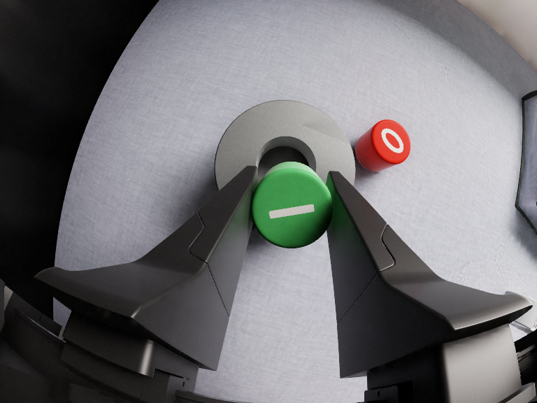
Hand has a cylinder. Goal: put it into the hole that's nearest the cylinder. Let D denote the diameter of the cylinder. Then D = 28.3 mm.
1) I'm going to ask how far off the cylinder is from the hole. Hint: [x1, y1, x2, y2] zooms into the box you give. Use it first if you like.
[190, 80, 370, 260]
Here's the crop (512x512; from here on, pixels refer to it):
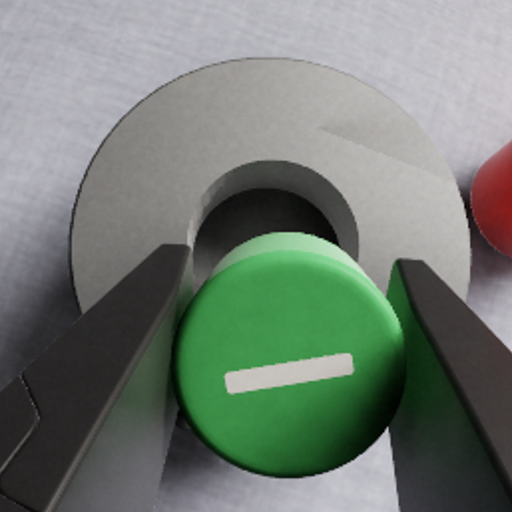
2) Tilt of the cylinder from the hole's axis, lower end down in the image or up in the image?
Up
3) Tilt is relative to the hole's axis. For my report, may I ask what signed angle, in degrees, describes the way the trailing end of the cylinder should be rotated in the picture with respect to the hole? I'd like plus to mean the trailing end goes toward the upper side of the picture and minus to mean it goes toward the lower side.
+17°
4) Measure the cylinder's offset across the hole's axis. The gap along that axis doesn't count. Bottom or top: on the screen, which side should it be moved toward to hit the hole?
top
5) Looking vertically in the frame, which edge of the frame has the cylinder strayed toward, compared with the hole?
The bottom edge
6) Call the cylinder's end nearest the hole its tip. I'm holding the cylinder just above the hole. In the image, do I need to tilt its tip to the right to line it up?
No
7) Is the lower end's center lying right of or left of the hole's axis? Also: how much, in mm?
1 mm right
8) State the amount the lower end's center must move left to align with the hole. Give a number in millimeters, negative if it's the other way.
1
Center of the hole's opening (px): (274, 241)
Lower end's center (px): (287, 320)
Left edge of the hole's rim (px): (187, 241)
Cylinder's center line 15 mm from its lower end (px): (288, 343)
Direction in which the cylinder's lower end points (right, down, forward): [0.08, -0.25, 0.97]
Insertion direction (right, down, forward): [0.00, 0.05, 1.00]
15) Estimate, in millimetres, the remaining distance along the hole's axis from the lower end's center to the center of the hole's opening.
Unclear when looking along the axis: probably 0 to 11 mm. A side view would help.
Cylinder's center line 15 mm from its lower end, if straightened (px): (297, 311)
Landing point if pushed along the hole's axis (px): (283, 323)
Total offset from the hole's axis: 14 mm
